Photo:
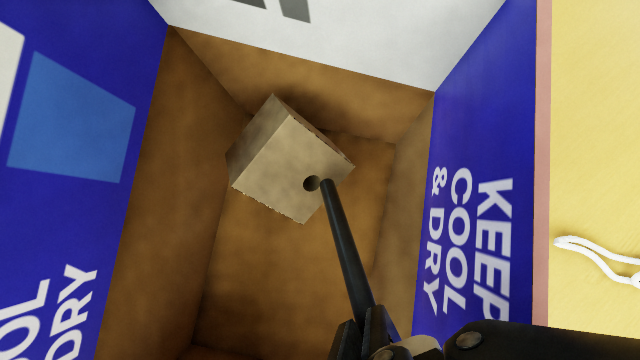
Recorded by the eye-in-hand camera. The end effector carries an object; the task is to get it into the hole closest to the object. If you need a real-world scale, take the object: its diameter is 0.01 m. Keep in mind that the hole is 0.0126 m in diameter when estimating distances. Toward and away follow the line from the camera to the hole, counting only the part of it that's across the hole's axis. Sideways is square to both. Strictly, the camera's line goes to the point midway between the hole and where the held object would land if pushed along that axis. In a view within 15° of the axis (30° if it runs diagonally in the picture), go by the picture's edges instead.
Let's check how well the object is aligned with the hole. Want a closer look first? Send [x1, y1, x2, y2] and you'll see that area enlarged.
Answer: [250, 140, 350, 240]
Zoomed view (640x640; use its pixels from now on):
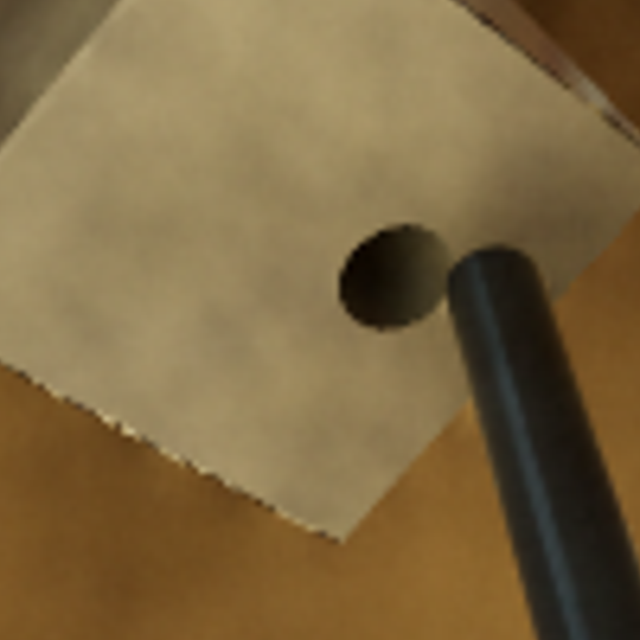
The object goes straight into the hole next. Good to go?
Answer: No. Swing the object's back end 11° right, pivoting on its leading end. Move the object 8.1 mm left. Then push it straight in.
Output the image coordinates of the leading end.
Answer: [489, 273]
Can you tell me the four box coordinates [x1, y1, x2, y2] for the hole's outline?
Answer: [339, 224, 454, 330]
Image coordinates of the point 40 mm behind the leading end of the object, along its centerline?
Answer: [572, 548]
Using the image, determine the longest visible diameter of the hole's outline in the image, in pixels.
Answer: 122 px
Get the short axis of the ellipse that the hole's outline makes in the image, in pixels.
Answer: 98 px
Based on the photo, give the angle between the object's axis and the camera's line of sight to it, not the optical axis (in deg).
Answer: 37°
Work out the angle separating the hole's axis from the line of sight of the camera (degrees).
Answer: 36°
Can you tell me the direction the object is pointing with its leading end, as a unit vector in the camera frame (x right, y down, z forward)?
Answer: [-0.16, -0.57, 0.81]
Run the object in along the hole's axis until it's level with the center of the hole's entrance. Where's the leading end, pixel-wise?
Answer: [463, 236]
